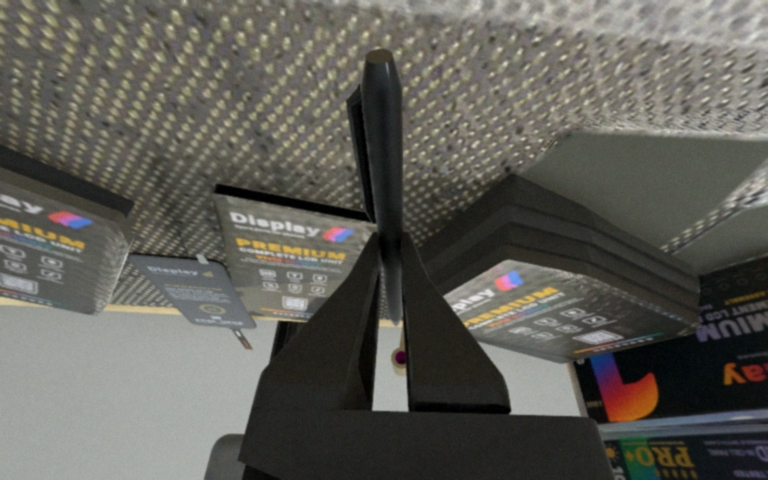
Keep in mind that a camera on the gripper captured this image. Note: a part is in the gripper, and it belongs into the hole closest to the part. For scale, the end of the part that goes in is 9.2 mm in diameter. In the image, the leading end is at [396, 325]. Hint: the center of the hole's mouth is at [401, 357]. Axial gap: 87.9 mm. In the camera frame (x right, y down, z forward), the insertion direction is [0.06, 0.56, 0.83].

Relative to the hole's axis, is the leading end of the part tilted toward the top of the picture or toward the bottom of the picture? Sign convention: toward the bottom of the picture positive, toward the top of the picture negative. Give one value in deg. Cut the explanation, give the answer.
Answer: -1.1

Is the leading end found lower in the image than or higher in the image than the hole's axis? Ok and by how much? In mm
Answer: lower, 2 mm
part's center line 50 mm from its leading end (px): [394, 294]
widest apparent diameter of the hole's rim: 12 px
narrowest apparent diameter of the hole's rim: 11 px
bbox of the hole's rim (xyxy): [395, 351, 407, 363]
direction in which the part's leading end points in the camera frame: [0.05, 0.54, 0.84]
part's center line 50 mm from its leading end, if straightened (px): [393, 292]
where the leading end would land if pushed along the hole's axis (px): [399, 360]
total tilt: 1.3°
